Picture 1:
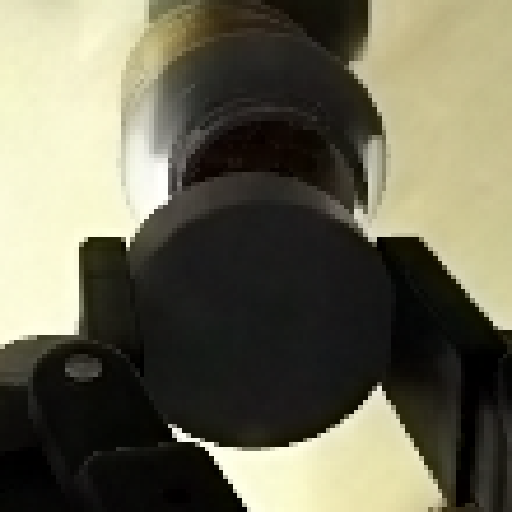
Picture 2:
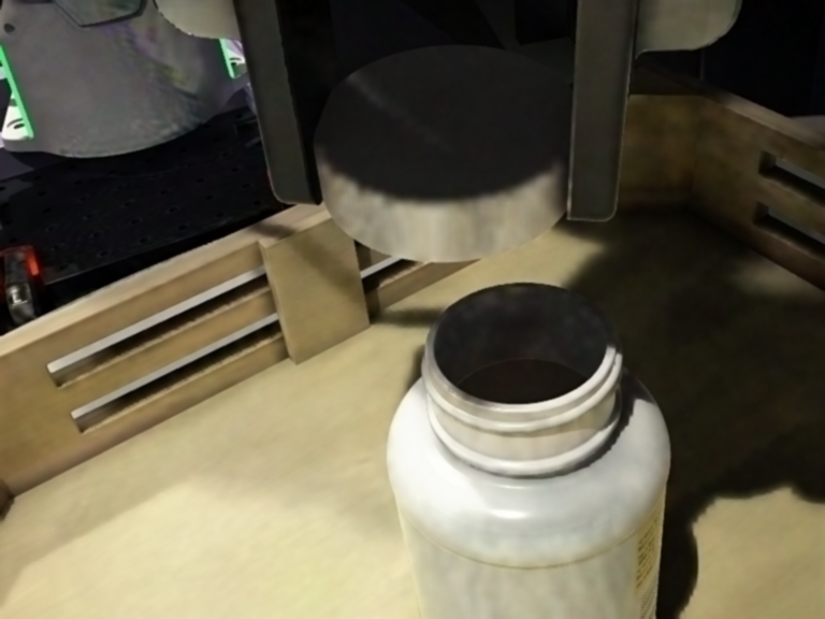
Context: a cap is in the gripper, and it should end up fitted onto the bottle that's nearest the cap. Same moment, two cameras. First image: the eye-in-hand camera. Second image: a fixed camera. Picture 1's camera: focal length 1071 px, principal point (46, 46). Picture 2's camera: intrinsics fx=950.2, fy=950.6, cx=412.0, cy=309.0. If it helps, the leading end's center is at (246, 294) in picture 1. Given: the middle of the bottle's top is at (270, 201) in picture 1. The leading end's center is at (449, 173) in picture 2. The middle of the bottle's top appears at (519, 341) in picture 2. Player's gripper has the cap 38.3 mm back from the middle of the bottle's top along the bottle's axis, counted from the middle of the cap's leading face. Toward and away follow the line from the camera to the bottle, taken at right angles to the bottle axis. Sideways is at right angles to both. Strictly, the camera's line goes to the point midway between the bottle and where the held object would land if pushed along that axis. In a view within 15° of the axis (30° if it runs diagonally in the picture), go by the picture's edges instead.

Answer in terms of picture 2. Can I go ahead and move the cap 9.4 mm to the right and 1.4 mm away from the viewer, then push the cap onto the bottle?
No. Tilt the cap's back end 2° to the left and 6° away from the viewer, pivoting on its leading end. Then make that move, and slide it straight on.
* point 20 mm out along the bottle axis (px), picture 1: (287, 236)
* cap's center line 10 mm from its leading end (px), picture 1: (258, 327)
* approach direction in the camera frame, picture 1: [0.07, -0.16, 0.99]
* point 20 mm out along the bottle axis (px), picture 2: (513, 254)
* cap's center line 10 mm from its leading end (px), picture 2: (446, 121)
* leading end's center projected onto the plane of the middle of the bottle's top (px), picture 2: (468, 350)
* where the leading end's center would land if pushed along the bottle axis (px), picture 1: (222, 217)
